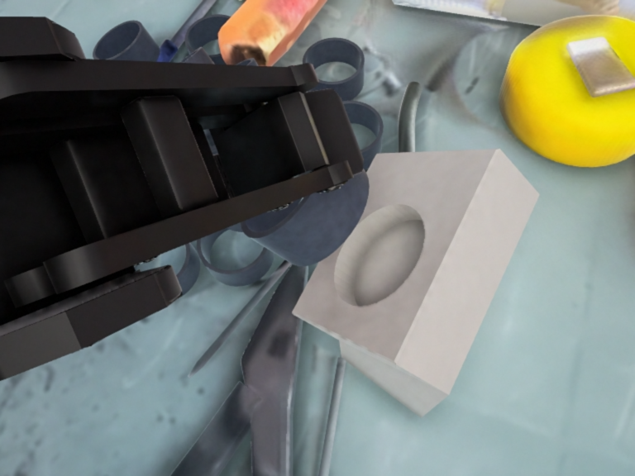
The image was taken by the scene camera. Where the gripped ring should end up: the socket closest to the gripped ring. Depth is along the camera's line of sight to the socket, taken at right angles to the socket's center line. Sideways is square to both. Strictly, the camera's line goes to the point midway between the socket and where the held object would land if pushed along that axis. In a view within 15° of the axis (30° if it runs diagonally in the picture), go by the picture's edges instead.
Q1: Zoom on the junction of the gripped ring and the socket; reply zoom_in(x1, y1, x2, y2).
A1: zoom_in(260, 70, 530, 340)
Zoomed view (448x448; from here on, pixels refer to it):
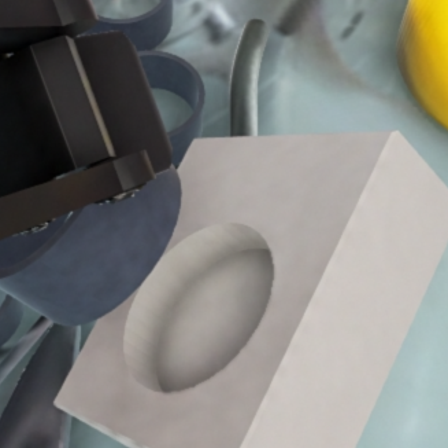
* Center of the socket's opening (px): [193, 304]
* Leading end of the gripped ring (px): [105, 237]
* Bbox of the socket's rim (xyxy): [123, 222, 273, 392]
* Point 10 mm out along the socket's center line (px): [154, 275]
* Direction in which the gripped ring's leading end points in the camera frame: [0.69, 0.47, 0.54]
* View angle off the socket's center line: 52 degrees
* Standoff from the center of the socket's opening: 23.5 mm
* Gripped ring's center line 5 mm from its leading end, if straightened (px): [81, 220]
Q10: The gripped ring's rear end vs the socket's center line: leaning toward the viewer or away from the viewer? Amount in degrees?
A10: Toward, 1 degree
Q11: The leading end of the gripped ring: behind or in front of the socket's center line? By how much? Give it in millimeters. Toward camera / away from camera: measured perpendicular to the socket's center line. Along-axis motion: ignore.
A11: In front, 3.1 mm
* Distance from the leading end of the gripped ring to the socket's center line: 3.2 mm
